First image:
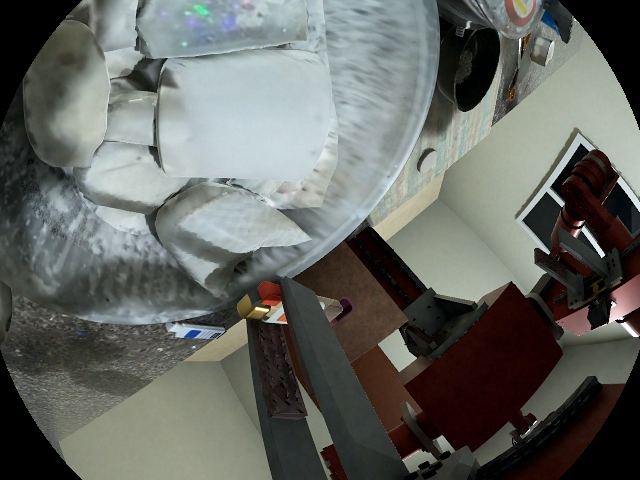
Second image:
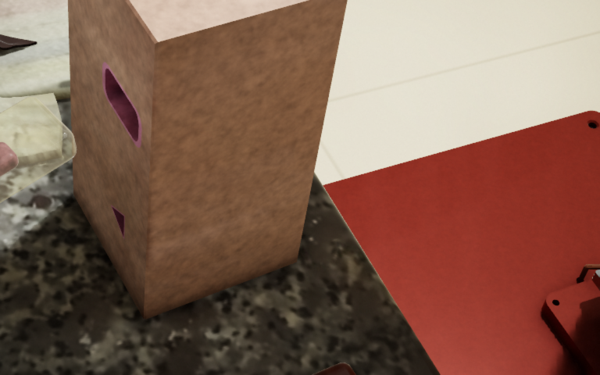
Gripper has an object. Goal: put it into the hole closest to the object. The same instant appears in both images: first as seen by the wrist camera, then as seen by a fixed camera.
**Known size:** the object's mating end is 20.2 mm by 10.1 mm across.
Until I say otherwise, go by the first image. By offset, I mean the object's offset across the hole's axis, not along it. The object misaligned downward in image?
Yes
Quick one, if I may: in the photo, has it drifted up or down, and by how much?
Down, 2.7 mm
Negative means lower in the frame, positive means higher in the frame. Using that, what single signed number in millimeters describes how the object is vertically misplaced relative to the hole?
-2.7 mm
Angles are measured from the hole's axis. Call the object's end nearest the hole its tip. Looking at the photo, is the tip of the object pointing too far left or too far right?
It's pointing too far right.
